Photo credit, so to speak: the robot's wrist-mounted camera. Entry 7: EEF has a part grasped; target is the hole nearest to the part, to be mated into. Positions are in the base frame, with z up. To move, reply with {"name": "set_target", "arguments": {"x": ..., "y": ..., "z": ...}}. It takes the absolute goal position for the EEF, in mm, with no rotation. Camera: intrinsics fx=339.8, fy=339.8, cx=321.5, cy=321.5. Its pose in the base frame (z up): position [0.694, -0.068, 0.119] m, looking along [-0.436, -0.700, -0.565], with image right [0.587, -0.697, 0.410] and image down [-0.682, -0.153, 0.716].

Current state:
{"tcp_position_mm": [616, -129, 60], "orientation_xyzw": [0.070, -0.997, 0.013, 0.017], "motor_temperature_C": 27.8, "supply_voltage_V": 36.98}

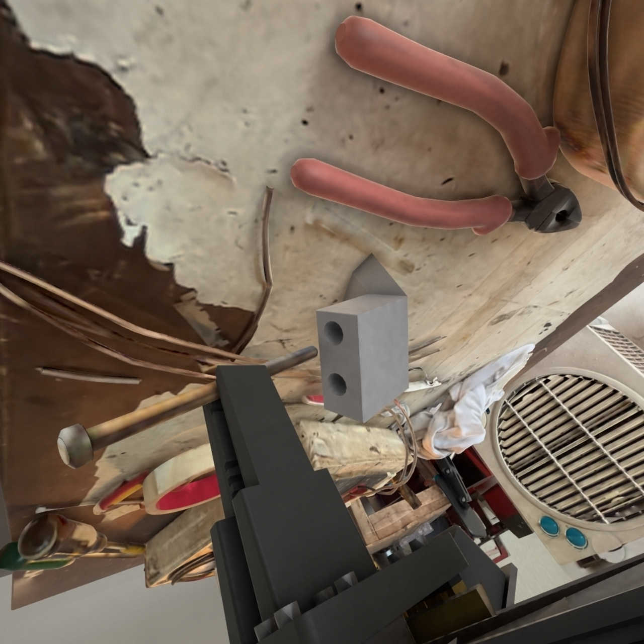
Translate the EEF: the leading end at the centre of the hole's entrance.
{"name": "set_target", "arguments": {"x": 626, "y": -134, "z": 58}}
